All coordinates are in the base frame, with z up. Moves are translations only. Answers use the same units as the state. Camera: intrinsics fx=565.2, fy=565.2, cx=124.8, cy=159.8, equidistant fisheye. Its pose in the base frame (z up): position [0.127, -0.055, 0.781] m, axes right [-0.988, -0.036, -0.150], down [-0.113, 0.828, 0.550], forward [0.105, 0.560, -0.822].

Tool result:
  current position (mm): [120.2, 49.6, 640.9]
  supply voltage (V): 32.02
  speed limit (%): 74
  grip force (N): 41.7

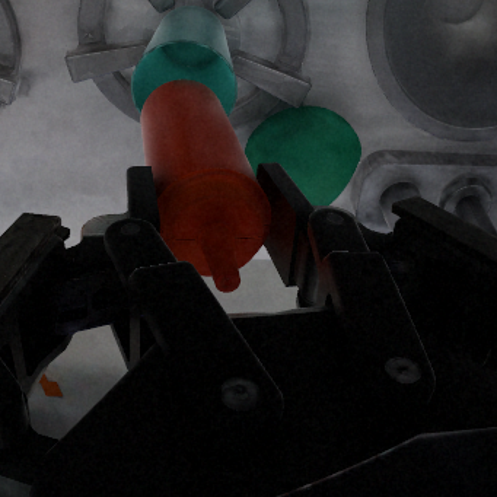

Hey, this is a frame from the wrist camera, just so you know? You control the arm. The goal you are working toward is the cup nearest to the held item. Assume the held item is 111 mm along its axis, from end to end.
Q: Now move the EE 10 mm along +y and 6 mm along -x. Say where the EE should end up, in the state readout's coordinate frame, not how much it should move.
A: [114.2, 59.6, 640.9]

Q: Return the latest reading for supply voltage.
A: 32.02 V
